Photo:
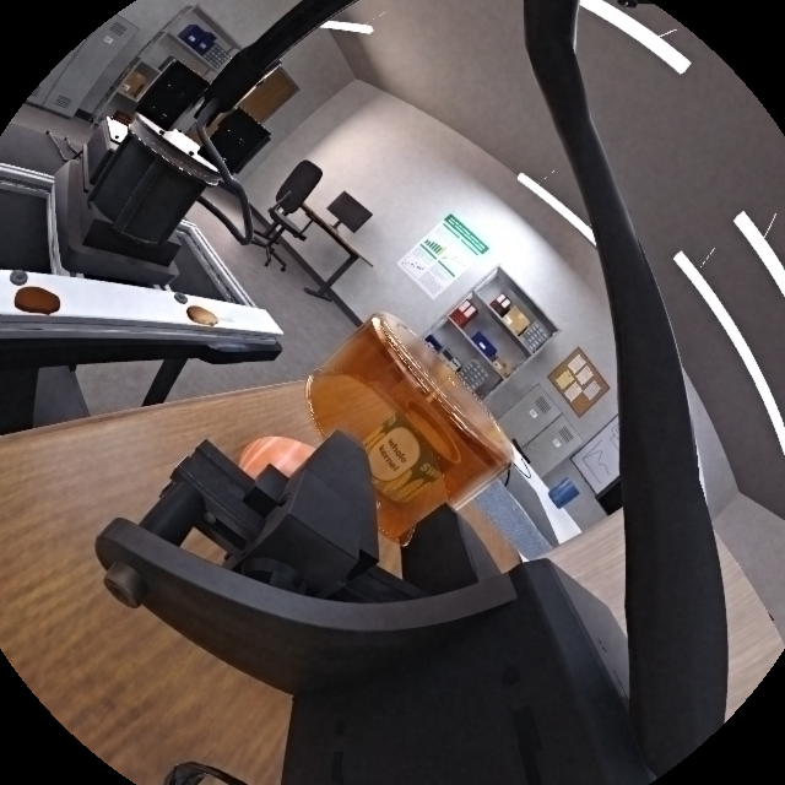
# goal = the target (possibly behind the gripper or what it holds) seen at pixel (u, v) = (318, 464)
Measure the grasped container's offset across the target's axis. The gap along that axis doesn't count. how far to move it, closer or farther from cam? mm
farther, 3 mm

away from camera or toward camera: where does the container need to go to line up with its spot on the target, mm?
away from camera, 3 mm

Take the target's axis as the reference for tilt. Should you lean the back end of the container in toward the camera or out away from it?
away

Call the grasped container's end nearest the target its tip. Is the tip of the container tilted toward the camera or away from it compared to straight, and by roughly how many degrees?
Away from the camera, 2°

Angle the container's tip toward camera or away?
toward

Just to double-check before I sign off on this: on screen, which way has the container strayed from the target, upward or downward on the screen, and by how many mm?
Downward, 12 mm
